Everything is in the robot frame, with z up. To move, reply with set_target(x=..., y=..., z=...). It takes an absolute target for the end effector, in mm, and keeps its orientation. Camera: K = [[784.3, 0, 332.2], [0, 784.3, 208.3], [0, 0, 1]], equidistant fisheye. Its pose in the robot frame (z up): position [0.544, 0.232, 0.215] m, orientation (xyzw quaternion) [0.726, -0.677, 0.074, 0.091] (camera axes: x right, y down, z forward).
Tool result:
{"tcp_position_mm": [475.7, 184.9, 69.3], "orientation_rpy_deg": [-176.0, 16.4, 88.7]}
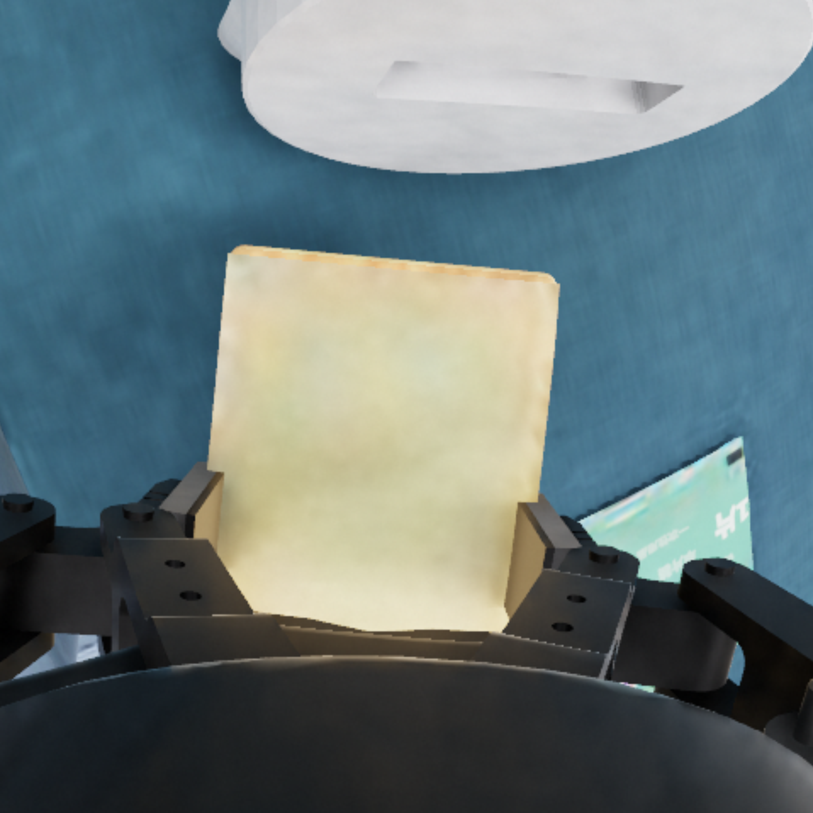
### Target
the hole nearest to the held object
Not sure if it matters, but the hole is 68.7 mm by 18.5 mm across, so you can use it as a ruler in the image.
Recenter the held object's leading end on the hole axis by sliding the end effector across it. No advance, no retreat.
set_target(x=482.2, y=156.8, z=85.9)
